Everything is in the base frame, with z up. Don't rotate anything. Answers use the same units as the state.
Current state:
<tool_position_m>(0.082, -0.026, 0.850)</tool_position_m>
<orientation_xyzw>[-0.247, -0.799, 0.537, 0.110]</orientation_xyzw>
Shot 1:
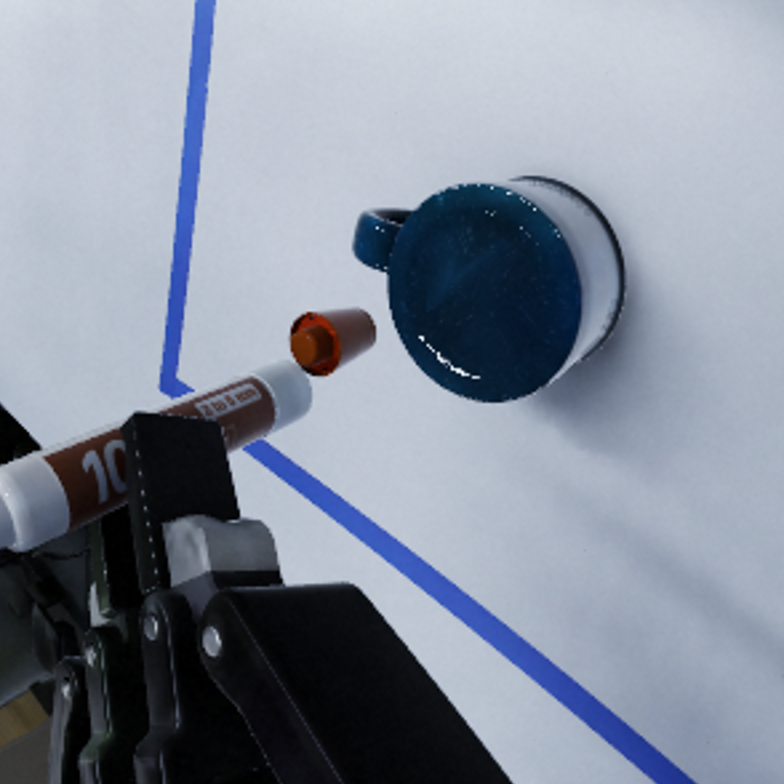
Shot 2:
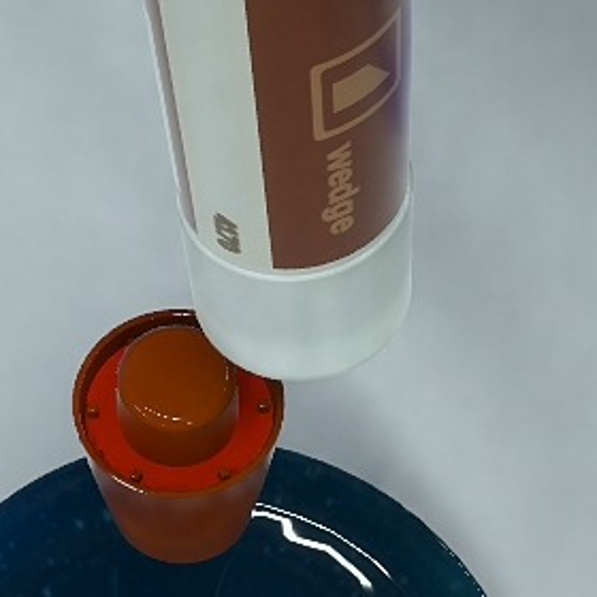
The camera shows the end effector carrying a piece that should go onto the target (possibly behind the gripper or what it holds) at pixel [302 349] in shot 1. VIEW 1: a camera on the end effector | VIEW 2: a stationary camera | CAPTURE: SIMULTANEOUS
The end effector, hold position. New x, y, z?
(0.082, -0.026, 0.850)
